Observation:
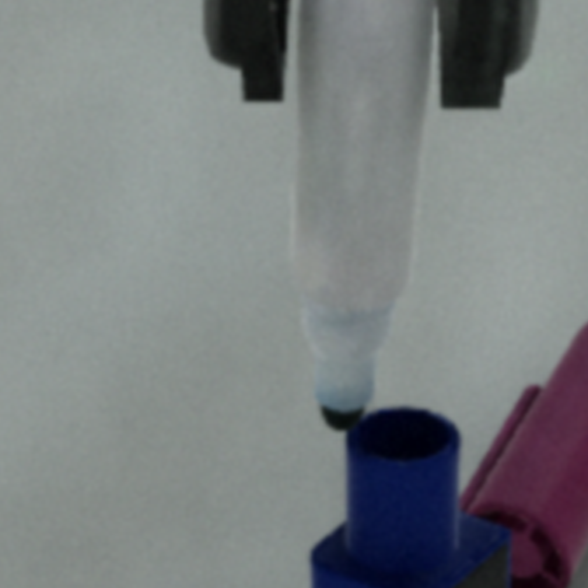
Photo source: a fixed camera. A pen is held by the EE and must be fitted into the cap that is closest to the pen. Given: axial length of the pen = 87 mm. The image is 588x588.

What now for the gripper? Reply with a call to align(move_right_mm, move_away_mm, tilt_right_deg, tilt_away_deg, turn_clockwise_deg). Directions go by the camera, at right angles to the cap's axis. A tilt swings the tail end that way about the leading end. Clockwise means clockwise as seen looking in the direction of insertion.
align(4.8, -0.3, -3, 10, 0)
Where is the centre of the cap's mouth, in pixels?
(402, 435)
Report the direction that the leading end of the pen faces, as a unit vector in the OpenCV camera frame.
[0.09, 0.73, 0.68]
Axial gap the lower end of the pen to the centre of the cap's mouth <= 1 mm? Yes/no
Yes
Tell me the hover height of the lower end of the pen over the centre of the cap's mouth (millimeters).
0.7
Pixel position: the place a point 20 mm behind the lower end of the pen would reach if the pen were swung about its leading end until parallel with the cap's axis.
(340, 202)
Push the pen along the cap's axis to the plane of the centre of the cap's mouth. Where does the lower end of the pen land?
(341, 433)
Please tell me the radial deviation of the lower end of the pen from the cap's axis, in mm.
4.8
